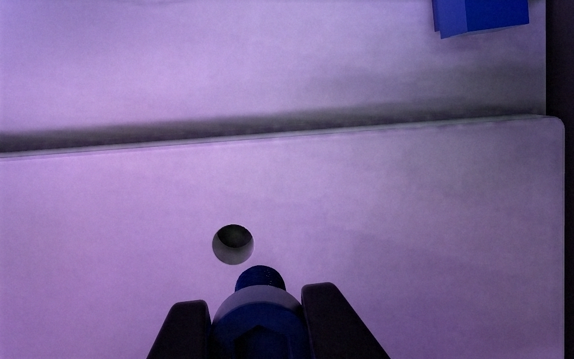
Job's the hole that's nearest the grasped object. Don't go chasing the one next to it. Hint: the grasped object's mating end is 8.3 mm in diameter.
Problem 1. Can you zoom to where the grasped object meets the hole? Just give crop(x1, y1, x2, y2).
crop(170, 149, 380, 359)
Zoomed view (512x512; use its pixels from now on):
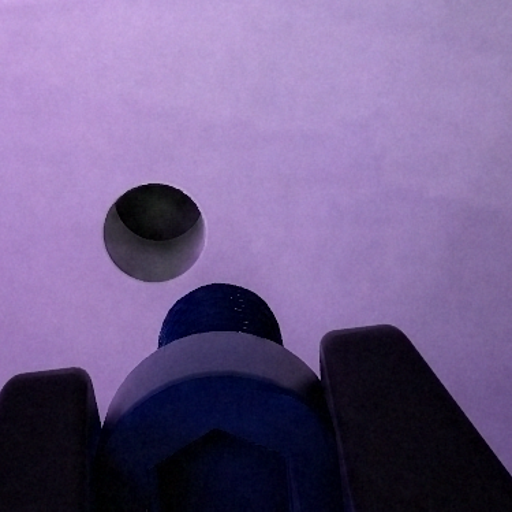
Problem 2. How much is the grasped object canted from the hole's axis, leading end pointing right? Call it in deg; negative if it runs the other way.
+1
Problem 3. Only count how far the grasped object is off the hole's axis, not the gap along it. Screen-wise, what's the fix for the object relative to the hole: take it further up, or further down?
Take it further down on the screen.
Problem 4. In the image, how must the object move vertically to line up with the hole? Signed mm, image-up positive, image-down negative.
-1.5 mm
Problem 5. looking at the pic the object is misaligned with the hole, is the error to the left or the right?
to the right
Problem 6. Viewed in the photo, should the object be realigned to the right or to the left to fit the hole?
Left
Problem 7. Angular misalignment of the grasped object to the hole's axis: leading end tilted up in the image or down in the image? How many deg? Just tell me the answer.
Down, 4 deg
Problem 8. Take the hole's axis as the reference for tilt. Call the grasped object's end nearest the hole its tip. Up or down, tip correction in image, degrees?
Up 4°
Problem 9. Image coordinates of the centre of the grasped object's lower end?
(220, 341)
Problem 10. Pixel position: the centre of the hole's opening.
(154, 233)
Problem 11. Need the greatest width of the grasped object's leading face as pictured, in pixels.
123 px
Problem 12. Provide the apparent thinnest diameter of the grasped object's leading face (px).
119 px
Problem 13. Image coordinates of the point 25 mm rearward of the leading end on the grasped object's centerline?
(216, 473)
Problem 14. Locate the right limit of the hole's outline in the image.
(205, 232)
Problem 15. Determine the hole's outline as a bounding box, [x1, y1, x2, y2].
[104, 184, 204, 281]
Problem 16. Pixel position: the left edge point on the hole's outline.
(104, 233)
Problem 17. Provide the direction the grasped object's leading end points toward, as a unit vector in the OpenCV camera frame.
[-0.04, -0.08, 1.00]
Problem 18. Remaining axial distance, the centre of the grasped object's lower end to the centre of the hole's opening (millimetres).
Can't tell exactly when looking along the axis: roughly 27 to 41 mm. A look from the side would help.
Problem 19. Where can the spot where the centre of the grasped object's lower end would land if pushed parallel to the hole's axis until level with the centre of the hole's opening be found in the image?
(215, 216)
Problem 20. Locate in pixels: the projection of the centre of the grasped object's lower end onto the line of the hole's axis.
(137, 364)
